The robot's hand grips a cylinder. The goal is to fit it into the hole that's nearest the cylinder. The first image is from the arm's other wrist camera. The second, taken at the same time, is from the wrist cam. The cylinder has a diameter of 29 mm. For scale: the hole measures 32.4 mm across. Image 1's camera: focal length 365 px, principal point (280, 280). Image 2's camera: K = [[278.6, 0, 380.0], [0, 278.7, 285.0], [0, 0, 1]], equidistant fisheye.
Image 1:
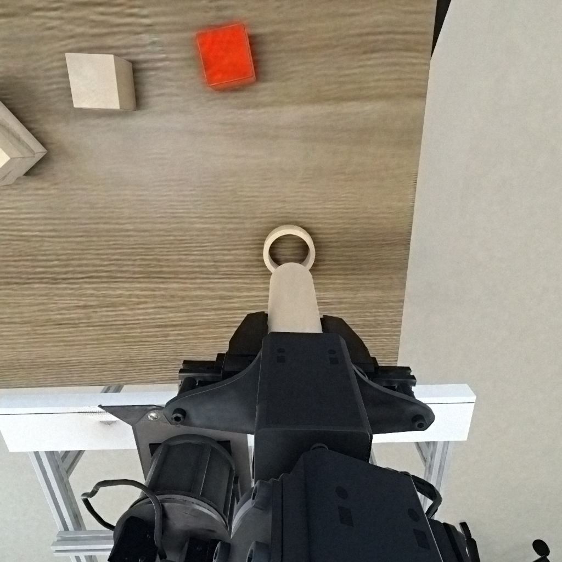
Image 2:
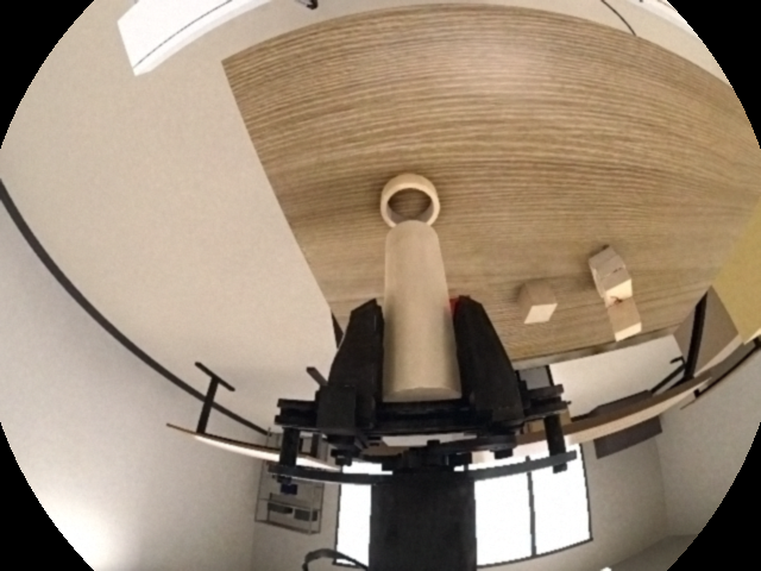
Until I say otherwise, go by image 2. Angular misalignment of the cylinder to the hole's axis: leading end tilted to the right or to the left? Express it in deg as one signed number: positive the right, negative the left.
-1

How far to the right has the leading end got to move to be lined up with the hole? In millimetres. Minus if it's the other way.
0.4

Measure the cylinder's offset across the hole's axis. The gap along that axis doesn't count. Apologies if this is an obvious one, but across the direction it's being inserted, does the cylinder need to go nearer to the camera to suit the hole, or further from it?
further

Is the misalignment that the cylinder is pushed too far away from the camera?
No
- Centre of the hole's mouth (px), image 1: (289, 254)
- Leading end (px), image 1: (291, 282)
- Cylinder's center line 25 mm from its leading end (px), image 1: (292, 298)
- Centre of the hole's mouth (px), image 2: (410, 209)
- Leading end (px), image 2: (412, 241)
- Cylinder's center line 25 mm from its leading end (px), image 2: (414, 272)
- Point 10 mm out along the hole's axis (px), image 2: (410, 217)
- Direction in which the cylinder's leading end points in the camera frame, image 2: [0.03, -0.73, 0.68]
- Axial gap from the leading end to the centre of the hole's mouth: 42.7 mm
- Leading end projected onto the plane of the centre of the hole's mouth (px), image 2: (409, 202)
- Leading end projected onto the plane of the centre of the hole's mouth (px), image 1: (289, 261)

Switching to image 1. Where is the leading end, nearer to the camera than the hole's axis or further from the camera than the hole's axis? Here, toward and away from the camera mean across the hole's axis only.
Further

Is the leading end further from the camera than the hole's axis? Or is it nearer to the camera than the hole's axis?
Further
